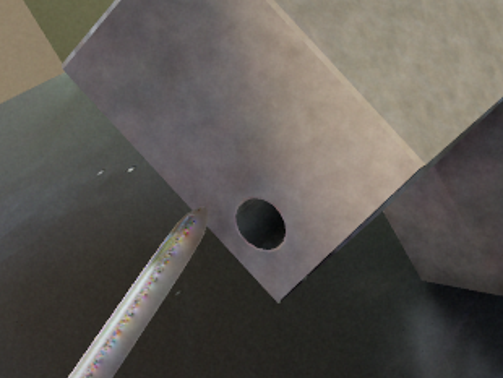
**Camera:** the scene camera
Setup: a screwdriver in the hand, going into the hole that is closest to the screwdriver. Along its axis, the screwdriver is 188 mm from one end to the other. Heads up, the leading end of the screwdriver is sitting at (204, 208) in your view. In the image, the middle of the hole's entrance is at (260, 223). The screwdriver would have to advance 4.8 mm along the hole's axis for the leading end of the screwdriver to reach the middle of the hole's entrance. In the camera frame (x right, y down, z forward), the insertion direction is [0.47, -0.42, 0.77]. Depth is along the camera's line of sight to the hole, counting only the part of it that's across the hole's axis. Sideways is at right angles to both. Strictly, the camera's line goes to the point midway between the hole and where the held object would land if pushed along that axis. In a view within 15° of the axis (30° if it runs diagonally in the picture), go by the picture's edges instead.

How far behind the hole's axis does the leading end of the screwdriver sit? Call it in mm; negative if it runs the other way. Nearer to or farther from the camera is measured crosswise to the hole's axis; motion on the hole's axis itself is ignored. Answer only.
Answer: 2
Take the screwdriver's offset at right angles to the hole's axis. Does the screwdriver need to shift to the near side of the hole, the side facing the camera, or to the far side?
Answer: near
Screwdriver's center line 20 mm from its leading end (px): (135, 307)
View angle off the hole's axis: 41 degrees
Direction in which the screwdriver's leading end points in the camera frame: [0.38, -0.62, 0.69]
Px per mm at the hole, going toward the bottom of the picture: 7.7
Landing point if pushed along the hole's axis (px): (224, 193)
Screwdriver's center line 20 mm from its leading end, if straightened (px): (119, 276)
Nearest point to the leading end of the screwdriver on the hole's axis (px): (241, 239)
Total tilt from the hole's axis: 13 degrees
